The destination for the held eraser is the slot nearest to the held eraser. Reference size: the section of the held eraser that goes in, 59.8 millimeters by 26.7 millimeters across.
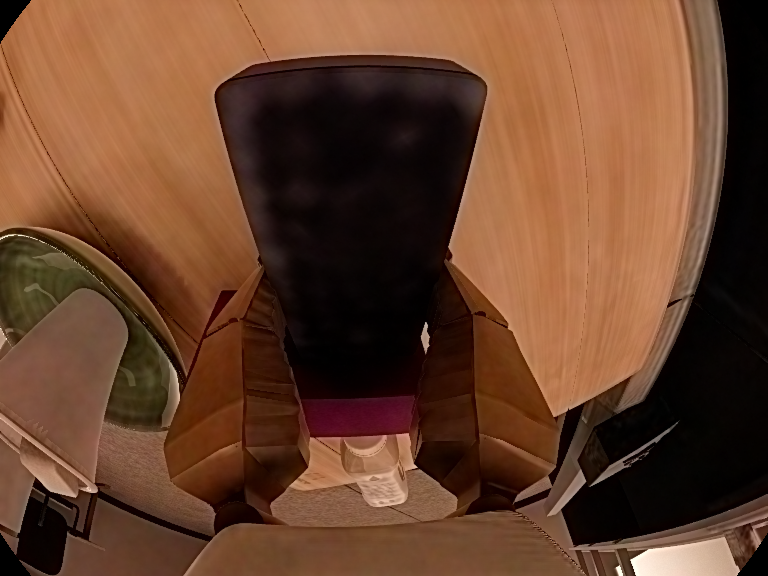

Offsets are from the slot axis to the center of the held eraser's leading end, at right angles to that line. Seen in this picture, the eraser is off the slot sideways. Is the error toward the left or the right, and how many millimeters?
Toward the right, 35 mm
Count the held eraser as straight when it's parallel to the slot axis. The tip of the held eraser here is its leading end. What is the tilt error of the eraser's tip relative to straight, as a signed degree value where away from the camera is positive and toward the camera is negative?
+12°
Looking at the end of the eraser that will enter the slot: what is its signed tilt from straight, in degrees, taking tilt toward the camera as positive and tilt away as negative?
-12°
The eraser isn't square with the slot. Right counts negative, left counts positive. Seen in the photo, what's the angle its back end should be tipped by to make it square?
-4°
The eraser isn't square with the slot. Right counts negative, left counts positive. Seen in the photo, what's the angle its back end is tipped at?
4°
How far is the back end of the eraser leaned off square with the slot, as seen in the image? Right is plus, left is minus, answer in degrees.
-4°
